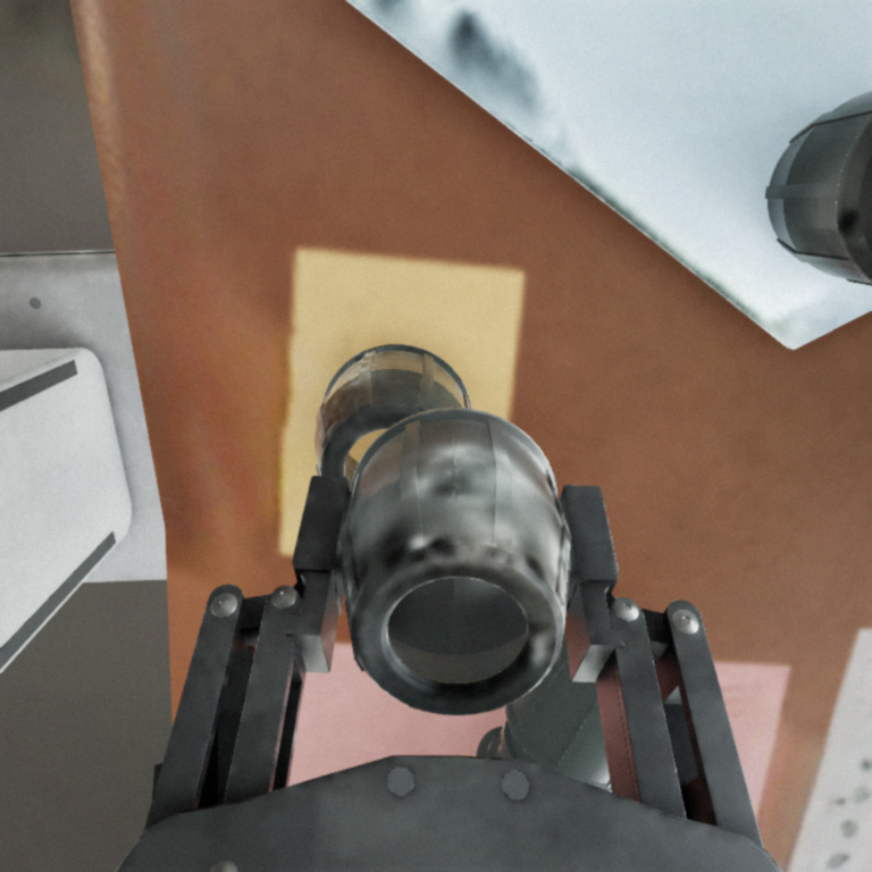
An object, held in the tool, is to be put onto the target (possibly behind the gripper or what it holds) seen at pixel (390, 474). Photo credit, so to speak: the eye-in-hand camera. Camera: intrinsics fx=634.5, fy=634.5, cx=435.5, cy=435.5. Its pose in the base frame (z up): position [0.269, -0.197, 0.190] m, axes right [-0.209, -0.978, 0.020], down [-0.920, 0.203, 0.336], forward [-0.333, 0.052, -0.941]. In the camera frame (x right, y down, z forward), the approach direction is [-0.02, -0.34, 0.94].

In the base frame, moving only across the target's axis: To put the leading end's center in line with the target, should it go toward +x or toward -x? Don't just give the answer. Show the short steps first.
Move to the right ≈ -14.9 mm, along [-0.22, -0.97, 0.00]
Move further from the camera ≈ -1.3 mm, along [-0.97, 0.22, 0.00]
x: -14.9 × -0.22 + -1.3 × -0.97 = 4.5 mm
Answer: +x
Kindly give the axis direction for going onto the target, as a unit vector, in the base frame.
[0.00, 0.00, -1.00]
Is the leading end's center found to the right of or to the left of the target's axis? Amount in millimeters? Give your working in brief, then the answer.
Leading end at (453, 503), target at (390, 474)
Gap along the axis ≈ 13.3 mm
Pushed straight on, it lands at (450, 479)
Its miss has a component of 60.5 px to the right
Scale that way ≈ 4.05 px/mm
Offset = 60.5 / 4.05 = 14.9 mm
Answer: 14.9 mm right
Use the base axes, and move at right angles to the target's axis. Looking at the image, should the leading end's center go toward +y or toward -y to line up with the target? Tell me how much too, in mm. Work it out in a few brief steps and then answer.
Move to the right ≈ -14.9 mm, along [-0.22, -0.97, 0.00]
Move further from the camera ≈ -1.3 mm, along [-0.97, 0.22, 0.00]
y: -14.9 × -0.97 + -1.3 × 0.22 = 14.2 mm
Answer: 14.2 mm +y
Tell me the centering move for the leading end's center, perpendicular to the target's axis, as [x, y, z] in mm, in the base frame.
[4.6, 14.3, 0.0]
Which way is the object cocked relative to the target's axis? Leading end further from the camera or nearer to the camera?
Nearer
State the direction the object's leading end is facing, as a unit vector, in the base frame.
[0.04, -0.04, -1.00]
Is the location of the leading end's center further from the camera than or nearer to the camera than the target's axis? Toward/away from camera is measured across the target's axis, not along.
Further
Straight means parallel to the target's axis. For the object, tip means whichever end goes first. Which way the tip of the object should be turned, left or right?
It should be turned to the left.
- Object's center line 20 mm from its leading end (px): (454, 551)
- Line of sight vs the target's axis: 23 degrees
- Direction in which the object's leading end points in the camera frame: [0.01, -0.38, 0.92]
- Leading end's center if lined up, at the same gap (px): (387, 497)
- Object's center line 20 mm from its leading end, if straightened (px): (457, 547)
